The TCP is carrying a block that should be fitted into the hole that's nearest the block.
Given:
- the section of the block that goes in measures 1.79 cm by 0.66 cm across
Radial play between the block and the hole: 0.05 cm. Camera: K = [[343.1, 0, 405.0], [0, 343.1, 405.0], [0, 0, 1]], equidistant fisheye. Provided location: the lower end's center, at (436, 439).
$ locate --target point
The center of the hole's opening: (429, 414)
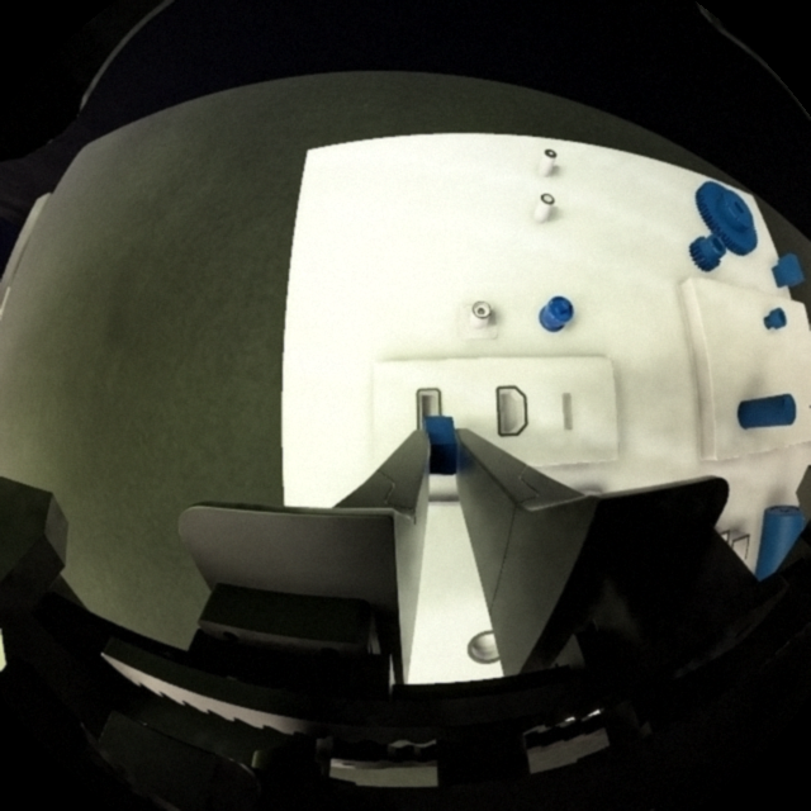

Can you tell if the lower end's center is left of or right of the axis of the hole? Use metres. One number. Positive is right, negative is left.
+0.0031
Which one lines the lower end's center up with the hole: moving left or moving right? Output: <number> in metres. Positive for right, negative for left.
-0.0031
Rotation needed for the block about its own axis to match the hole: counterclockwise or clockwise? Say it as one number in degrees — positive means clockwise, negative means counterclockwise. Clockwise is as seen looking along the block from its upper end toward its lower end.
-1
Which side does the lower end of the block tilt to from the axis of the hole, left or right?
left
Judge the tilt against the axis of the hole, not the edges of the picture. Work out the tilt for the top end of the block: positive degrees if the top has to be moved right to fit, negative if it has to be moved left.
-4°
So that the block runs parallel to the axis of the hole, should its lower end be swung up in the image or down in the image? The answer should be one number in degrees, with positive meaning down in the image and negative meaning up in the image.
+13
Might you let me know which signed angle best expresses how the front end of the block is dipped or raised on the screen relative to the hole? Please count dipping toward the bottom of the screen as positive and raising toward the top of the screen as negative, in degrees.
-13°
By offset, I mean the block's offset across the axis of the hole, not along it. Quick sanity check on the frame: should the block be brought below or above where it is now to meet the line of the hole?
Above
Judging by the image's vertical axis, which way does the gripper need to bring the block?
Up
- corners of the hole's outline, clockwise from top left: (420, 392), (436, 391), (438, 436), (421, 436)
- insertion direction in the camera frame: [0.09, 0.09, 0.99]
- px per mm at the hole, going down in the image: 2.3
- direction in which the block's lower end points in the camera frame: [0.02, -0.14, 0.99]
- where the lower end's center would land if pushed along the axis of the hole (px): (436, 439)
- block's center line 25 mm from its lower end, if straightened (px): (435, 439)
